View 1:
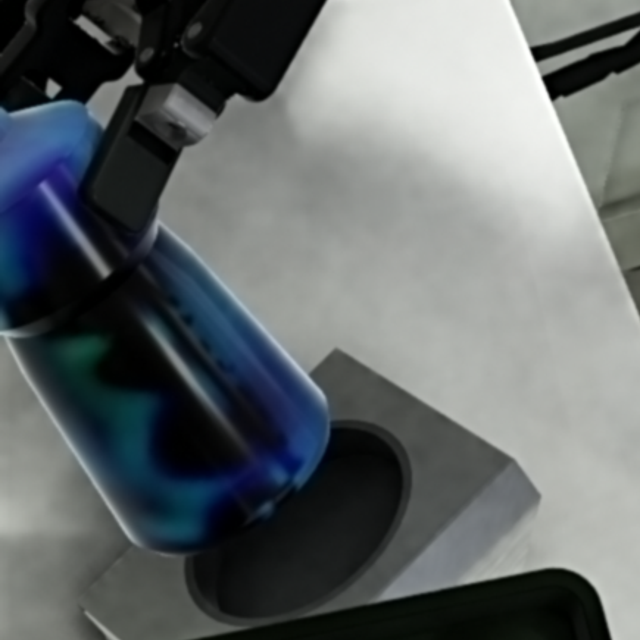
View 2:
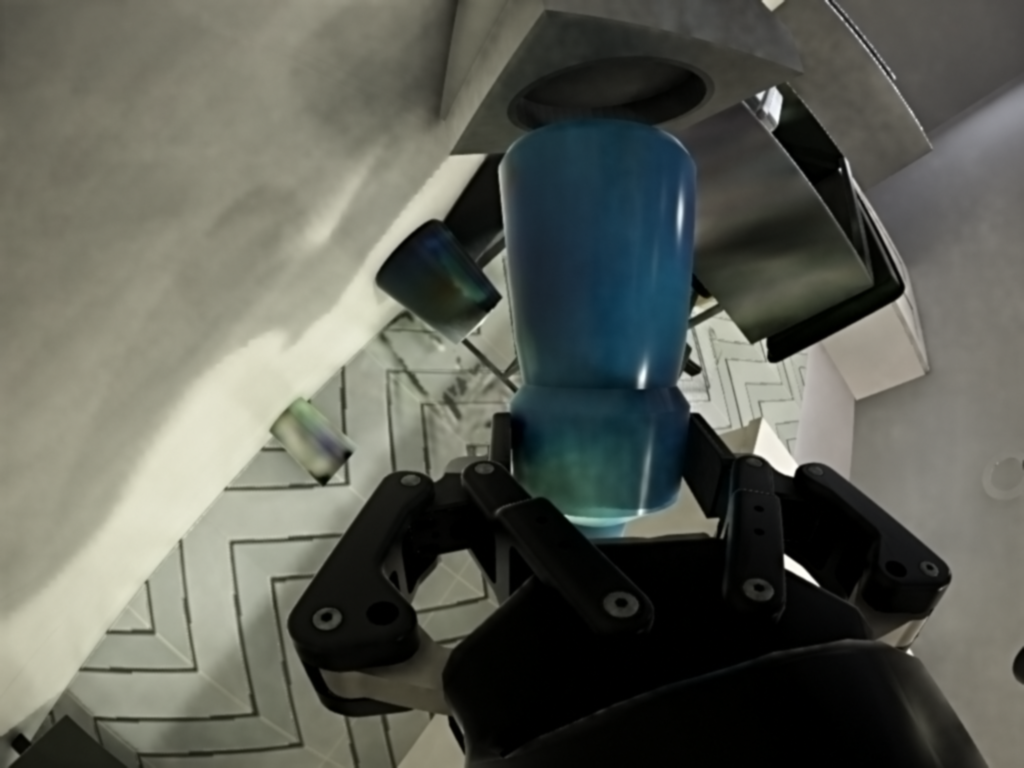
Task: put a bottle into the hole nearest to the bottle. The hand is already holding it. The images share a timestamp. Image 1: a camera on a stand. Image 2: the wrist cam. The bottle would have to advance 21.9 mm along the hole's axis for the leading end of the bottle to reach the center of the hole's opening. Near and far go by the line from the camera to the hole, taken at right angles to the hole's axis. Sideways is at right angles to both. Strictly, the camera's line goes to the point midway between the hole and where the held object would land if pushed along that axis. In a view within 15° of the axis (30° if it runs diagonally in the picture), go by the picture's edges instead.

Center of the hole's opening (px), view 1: [296, 520]
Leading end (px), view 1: [235, 477]
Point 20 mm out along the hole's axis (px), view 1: [263, 480]
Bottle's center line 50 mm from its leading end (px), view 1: [142, 356]
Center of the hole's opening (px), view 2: [611, 103]
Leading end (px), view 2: [597, 159]
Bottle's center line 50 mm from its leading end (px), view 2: [600, 290]
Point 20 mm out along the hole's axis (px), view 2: [621, 151]
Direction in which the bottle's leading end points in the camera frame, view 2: [0.00, -1.00, -0.07]
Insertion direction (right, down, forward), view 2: [-0.14, -0.98, -0.17]
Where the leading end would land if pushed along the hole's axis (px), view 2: [587, 106]
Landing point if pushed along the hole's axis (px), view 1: [272, 521]
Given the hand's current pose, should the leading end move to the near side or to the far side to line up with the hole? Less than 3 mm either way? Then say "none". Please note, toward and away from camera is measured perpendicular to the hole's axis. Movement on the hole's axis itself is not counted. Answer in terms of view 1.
Near side
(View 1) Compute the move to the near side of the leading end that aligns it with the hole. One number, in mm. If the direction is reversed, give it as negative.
7
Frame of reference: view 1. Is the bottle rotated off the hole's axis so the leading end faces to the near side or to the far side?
Near side
